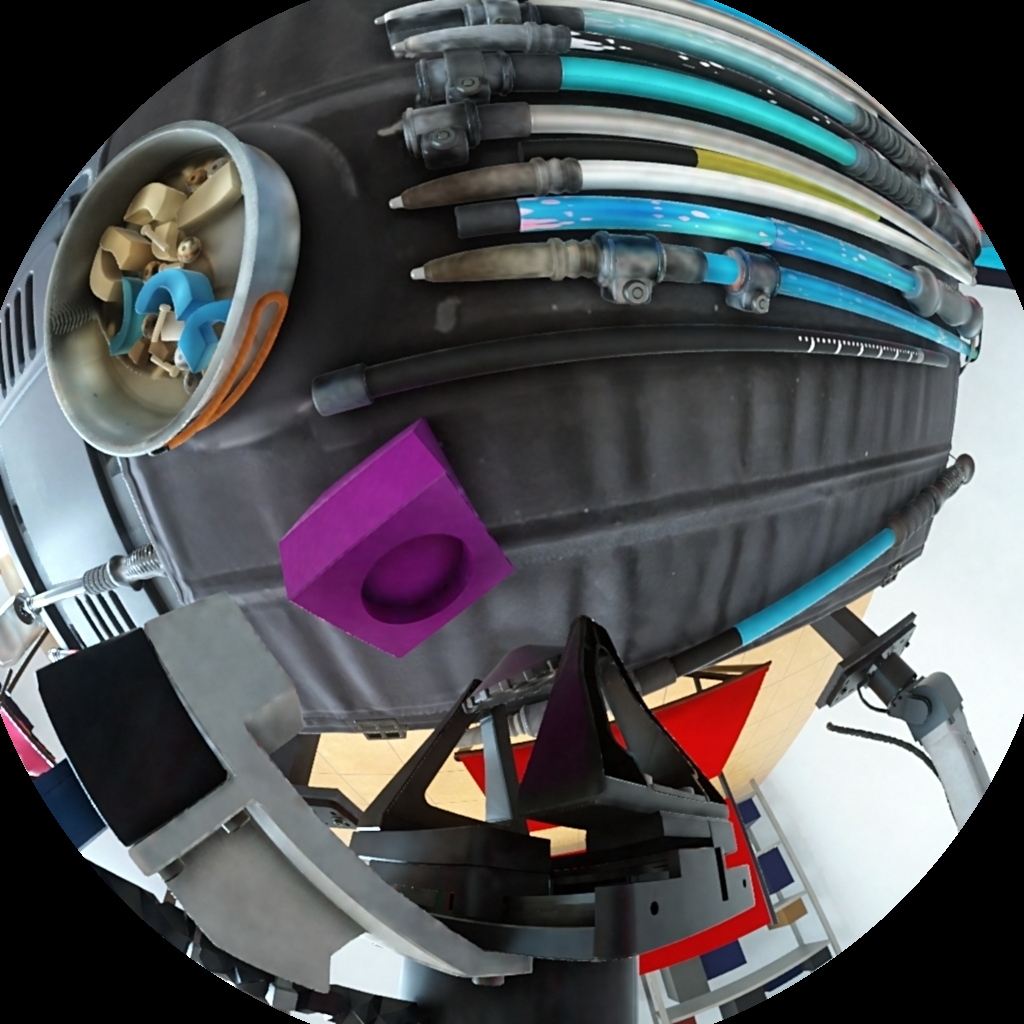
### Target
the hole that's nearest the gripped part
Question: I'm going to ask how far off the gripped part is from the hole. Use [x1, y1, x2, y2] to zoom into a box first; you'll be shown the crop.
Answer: [310, 500, 640, 830]
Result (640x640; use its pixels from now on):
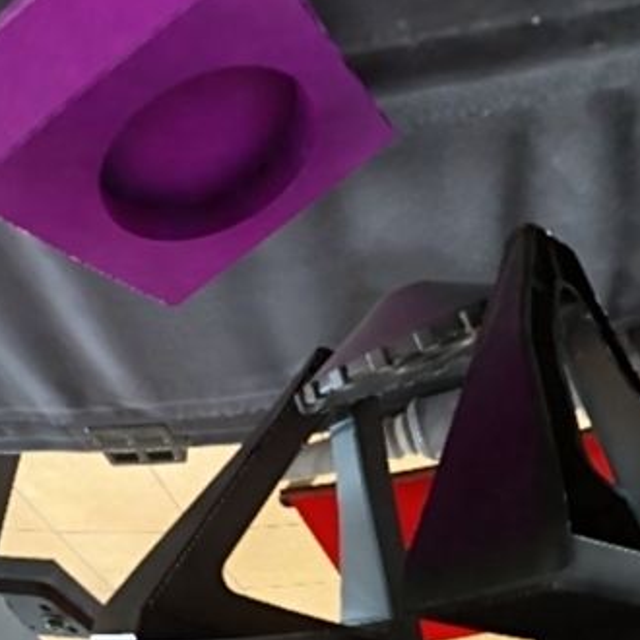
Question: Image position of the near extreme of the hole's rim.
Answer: (162, 91)
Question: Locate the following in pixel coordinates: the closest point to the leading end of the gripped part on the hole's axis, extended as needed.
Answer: (288, 289)
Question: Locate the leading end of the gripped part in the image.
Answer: (405, 292)
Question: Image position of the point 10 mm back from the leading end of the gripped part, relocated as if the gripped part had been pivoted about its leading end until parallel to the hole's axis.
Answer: (434, 331)
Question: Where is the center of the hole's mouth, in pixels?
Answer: (213, 161)
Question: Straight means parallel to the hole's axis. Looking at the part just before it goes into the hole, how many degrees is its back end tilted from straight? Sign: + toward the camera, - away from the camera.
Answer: -12.0°
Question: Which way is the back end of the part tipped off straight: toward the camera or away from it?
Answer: The back end is tipped away from the camera.
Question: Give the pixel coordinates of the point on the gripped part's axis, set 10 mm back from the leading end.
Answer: (425, 338)
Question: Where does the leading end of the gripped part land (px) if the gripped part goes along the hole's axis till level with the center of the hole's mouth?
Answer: (327, 185)
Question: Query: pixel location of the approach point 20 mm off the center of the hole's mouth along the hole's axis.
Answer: (259, 242)
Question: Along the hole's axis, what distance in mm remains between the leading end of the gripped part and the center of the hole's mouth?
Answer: 31 mm
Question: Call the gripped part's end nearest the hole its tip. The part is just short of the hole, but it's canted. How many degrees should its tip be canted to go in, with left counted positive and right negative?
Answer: +11.3°
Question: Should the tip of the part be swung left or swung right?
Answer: It should be swung left.
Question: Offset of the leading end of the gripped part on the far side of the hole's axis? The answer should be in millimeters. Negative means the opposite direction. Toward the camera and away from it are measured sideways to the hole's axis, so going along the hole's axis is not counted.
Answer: 27
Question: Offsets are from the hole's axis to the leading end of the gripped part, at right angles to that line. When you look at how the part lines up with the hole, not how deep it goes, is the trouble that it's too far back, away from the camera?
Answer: Yes
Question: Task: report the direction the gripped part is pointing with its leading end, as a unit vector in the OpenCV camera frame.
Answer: [-0.39, -0.77, 0.51]
